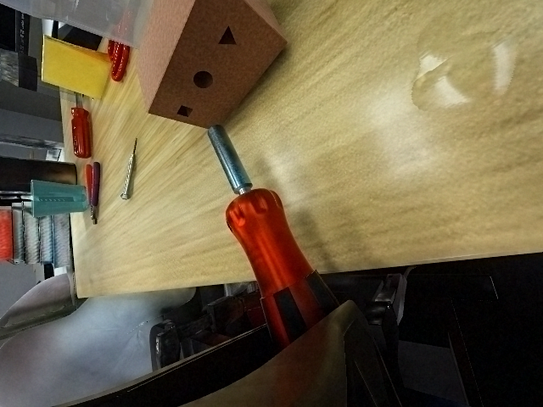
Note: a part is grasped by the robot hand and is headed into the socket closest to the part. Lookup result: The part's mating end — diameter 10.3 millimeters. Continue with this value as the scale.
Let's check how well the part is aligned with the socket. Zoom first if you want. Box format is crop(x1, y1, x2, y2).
crop(120, 20, 280, 180)
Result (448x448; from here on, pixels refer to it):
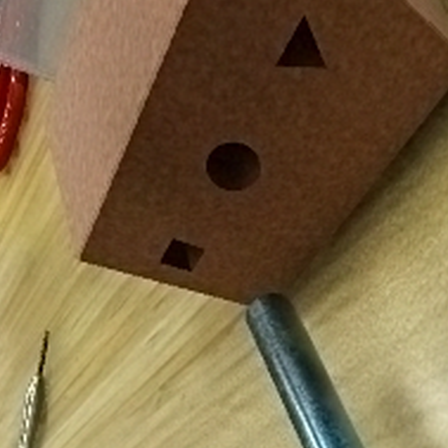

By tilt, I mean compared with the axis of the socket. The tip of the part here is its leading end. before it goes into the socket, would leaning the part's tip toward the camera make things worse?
no

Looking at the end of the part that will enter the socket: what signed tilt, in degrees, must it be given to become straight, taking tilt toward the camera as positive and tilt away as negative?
5°

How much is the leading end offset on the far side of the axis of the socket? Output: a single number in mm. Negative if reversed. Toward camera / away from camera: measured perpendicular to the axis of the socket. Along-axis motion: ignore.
+3.2

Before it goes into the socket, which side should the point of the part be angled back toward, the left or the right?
It should be angled back toward the right.

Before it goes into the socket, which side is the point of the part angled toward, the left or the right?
It's angled toward the left.

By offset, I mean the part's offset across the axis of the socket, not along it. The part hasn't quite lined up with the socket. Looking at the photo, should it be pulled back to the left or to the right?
It should be pulled back to the right.

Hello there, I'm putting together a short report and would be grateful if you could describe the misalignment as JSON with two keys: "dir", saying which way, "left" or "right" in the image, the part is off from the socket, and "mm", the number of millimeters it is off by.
{"dir": "left", "mm": 2.4}
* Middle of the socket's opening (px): [234, 167]
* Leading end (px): [269, 311]
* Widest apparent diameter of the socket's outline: 55 px
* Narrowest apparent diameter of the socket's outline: 48 px
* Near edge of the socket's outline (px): [226, 143]
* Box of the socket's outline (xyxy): [206, 142, 261, 190]
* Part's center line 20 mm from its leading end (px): [305, 387]
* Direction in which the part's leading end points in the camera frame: [-0.43, -0.85, 0.30]
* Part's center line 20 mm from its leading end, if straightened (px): [297, 395]
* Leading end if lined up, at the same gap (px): [277, 297]
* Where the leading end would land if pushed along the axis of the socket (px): [227, 183]
